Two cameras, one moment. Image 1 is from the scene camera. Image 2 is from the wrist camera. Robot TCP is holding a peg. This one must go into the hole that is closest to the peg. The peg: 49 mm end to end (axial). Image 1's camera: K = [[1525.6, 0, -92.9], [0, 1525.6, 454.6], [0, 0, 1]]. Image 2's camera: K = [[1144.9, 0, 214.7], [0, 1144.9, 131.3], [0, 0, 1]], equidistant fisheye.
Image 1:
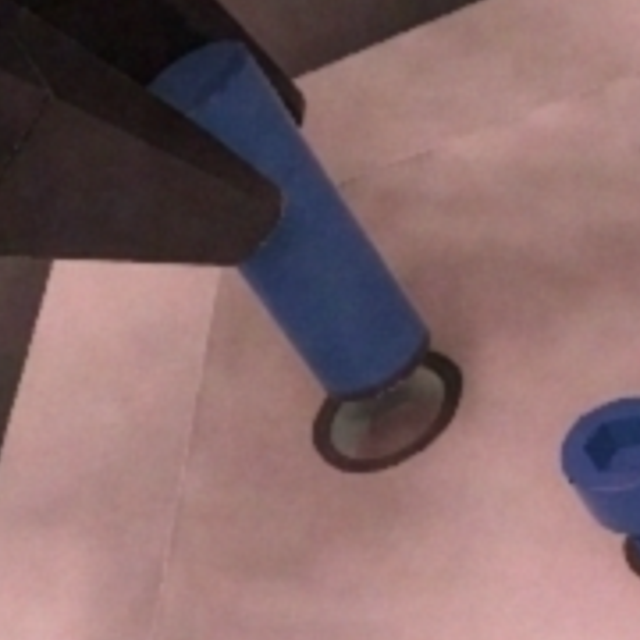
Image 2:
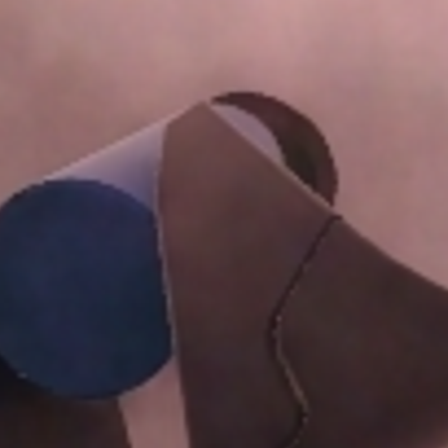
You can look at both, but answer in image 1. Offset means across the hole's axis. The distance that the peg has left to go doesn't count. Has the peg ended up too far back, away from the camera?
No
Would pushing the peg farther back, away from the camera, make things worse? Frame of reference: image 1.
No
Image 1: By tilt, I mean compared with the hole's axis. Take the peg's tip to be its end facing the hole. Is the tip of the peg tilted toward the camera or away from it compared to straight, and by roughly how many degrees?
Toward the camera, 4°
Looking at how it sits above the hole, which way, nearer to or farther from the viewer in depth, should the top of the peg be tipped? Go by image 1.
Toward the viewer
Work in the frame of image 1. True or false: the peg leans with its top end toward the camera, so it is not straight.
False
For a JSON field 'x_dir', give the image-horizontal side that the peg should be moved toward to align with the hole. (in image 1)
left
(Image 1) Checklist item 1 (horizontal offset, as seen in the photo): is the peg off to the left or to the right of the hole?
Right
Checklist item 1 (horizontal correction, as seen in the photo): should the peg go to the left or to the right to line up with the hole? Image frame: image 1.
Left
